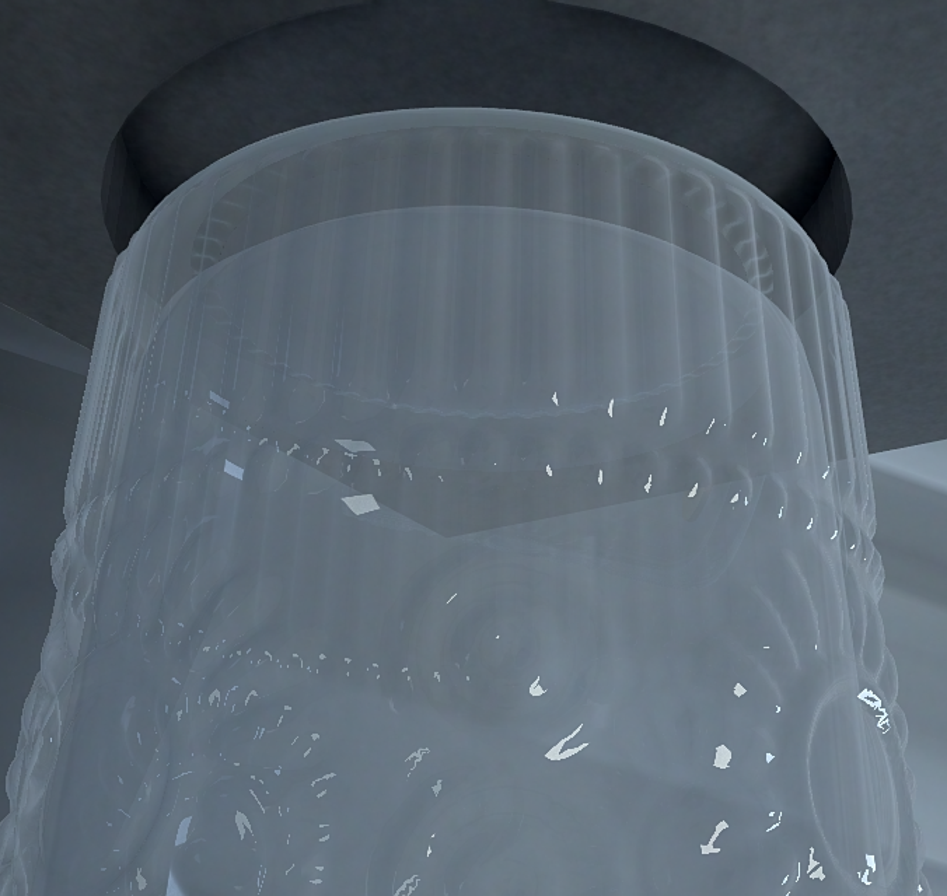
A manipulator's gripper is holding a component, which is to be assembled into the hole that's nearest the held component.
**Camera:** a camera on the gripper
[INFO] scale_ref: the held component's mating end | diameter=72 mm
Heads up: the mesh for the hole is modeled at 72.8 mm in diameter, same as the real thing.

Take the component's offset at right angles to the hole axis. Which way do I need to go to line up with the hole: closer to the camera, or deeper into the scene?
Closer to the camera.
